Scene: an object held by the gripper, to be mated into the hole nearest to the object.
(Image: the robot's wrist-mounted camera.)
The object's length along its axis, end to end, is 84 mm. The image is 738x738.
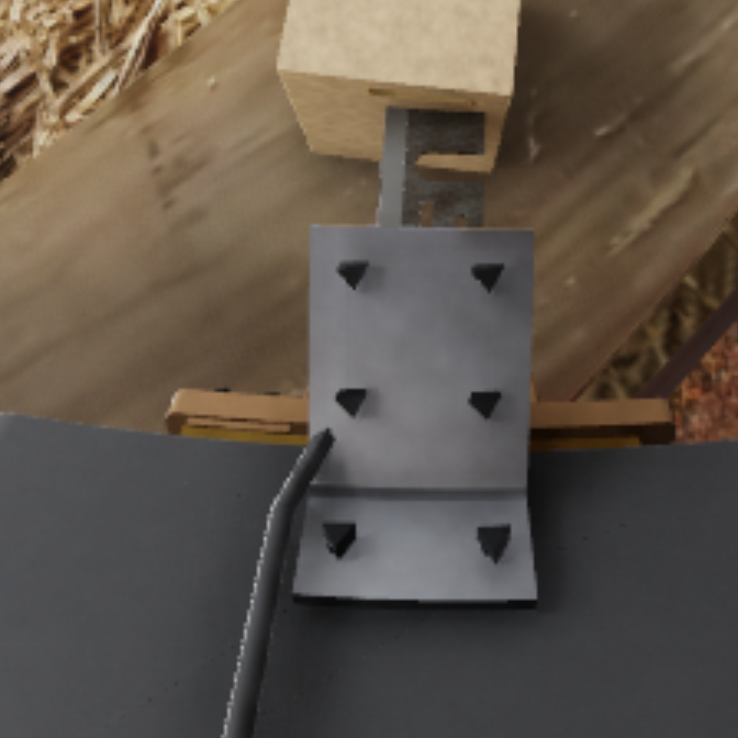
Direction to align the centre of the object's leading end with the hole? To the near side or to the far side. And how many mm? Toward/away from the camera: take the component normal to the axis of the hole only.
Hard to tell from this view: probably between 9.0 mm to the near side and 1.0 mm to the far side. A closer look or another angle would help.
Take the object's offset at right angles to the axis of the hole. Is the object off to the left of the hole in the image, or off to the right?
It's off to the right.
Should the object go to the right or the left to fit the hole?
It should go to the left.
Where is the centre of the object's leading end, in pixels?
(435, 110)
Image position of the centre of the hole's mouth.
(422, 97)
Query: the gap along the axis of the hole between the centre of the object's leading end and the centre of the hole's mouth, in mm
2.4 mm
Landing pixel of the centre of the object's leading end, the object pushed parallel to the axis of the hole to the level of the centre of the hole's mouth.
(436, 101)
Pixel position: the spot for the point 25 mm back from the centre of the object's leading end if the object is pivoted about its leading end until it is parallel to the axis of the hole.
(423, 209)
